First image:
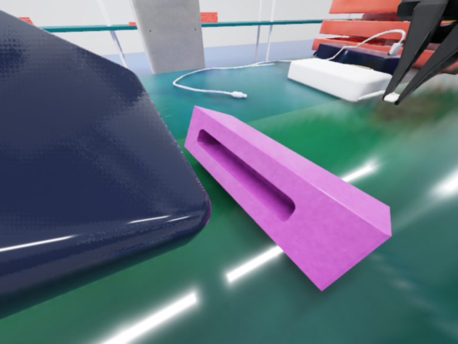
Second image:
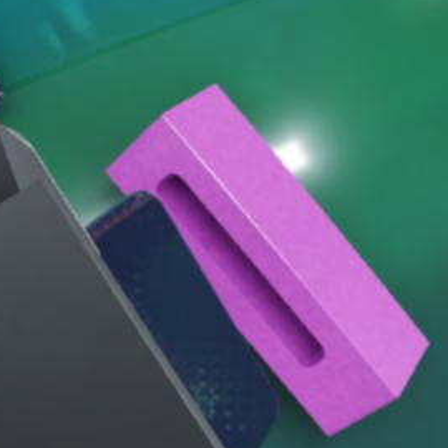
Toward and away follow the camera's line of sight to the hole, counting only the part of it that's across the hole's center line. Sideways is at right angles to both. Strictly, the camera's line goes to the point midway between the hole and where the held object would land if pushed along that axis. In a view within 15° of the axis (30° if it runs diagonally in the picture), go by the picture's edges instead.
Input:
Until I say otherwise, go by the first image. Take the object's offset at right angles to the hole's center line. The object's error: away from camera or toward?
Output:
Toward the camera.

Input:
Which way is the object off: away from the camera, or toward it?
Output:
toward

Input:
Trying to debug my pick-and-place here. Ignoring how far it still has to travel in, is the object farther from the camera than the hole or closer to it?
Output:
Closer

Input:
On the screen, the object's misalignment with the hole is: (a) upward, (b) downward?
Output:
(a) upward

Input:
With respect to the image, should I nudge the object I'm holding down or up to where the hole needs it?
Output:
down

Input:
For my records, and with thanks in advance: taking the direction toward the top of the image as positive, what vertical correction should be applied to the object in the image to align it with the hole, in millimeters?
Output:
-13 mm

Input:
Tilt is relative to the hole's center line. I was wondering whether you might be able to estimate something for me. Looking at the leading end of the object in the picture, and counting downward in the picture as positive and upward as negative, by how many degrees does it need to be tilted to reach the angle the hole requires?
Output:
-5°

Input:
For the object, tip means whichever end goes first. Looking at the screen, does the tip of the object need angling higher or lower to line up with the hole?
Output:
Higher

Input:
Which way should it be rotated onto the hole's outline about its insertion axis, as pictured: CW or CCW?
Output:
CCW

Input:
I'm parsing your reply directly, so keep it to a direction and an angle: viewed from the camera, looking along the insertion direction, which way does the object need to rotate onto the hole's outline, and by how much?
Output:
counterclockwise 12°

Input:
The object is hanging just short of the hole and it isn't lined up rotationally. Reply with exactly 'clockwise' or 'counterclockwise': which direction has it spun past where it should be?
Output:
clockwise

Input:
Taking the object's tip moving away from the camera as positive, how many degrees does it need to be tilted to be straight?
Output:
-5°
